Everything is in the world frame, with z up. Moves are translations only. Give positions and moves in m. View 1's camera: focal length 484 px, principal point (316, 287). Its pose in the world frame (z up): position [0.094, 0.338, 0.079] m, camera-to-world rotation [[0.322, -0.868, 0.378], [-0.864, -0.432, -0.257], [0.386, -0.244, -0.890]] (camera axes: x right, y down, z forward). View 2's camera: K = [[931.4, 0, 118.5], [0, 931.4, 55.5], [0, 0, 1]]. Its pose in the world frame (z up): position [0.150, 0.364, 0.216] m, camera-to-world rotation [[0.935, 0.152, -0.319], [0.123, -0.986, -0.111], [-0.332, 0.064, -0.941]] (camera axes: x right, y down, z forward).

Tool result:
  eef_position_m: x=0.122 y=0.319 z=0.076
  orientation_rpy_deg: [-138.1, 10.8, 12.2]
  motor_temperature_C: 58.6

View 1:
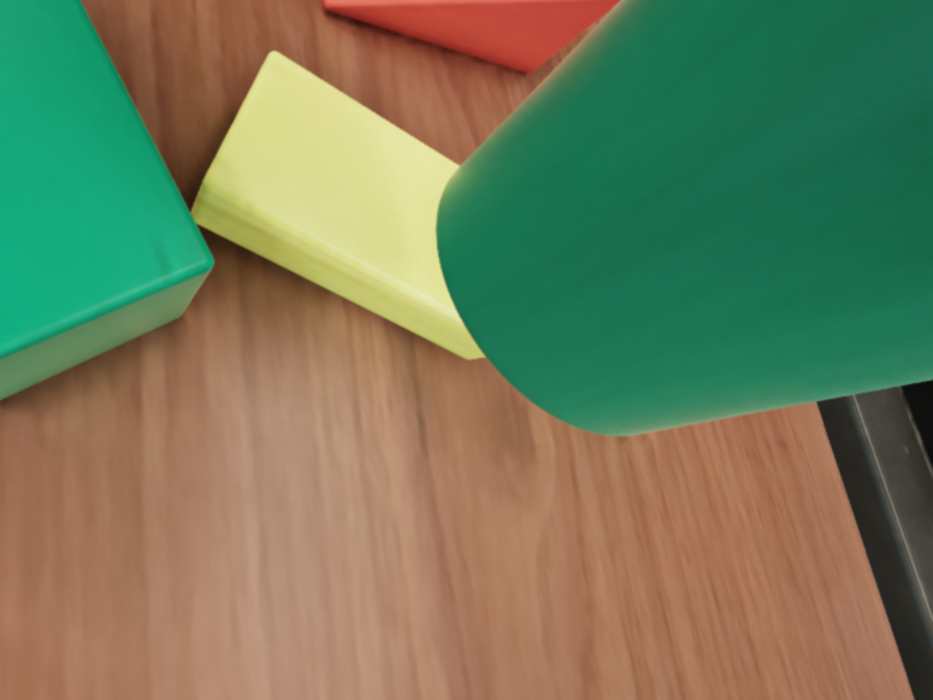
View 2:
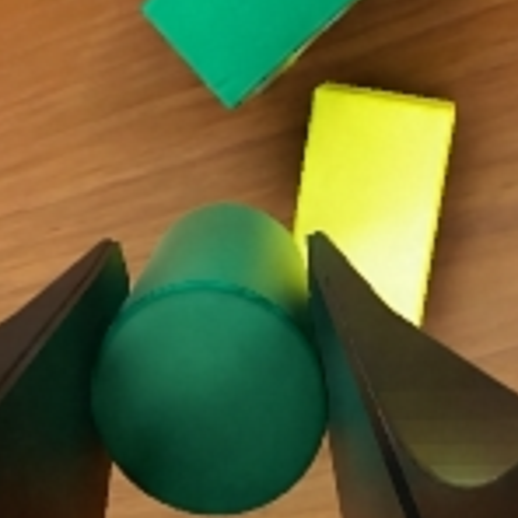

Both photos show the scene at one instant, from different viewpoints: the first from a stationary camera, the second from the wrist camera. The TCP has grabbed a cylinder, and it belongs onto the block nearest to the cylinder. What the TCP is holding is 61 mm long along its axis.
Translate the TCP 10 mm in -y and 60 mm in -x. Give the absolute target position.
x=0.062 y=0.309 z=0.076
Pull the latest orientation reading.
[-138.1, 10.8, 12.2]
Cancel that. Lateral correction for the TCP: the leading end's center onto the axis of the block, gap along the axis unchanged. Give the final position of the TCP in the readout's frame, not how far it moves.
x=0.143 y=0.324 z=0.076
